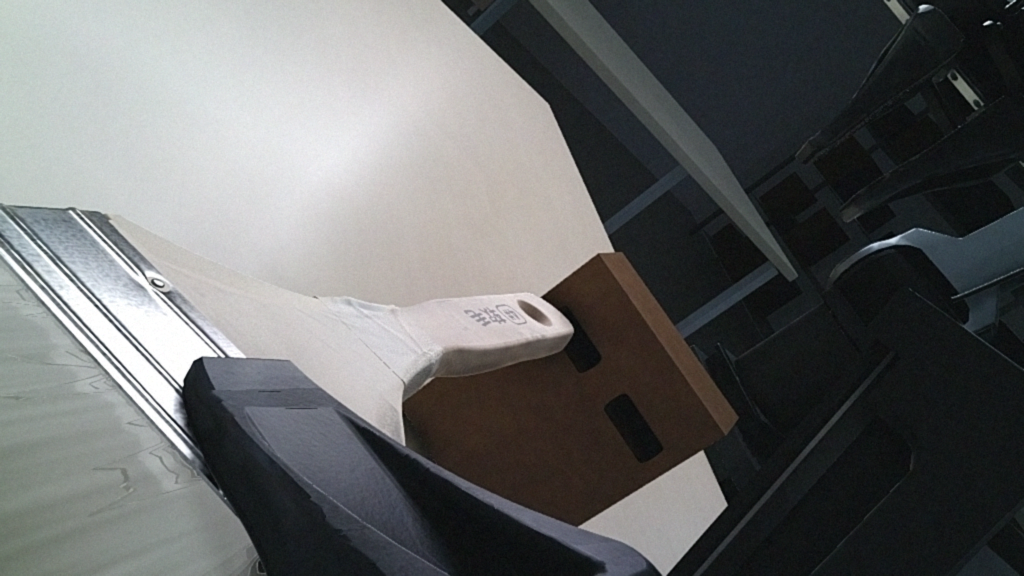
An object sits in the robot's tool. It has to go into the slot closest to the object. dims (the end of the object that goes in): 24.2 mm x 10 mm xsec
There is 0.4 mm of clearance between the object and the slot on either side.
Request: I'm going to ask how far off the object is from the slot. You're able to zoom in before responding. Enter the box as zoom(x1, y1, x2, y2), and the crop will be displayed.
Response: zoom(410, 210, 610, 410)
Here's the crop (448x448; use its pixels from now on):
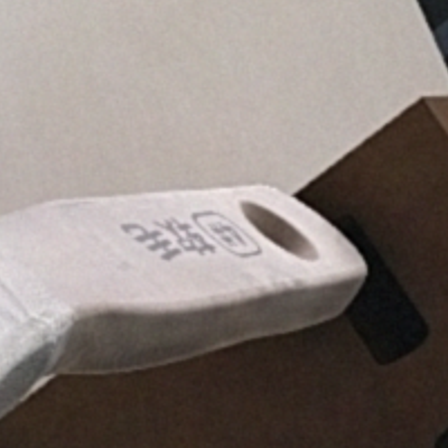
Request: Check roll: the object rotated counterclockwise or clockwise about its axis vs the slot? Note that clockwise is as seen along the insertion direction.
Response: counterclockwise
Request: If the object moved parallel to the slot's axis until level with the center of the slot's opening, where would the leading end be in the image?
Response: (327, 244)
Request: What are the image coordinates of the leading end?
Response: (316, 247)
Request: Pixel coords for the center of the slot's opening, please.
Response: (365, 289)
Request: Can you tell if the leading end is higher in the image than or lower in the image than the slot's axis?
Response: higher
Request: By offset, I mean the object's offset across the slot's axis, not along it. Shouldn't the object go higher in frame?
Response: No
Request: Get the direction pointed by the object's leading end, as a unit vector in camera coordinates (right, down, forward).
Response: [0.40, -0.03, 0.92]
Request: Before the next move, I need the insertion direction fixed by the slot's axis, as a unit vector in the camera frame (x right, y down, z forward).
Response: [0.40, -0.05, 0.92]
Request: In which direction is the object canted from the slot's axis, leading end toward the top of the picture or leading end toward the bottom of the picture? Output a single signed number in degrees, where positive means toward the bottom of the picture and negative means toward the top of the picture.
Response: 1
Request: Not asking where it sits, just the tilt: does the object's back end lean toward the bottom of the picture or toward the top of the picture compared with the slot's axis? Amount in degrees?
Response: 1° up
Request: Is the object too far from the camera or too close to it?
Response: Too far from the camera, by 4.2 mm.
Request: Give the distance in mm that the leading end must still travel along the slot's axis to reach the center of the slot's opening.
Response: 5.2 mm
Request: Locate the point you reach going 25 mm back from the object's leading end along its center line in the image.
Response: (257, 258)
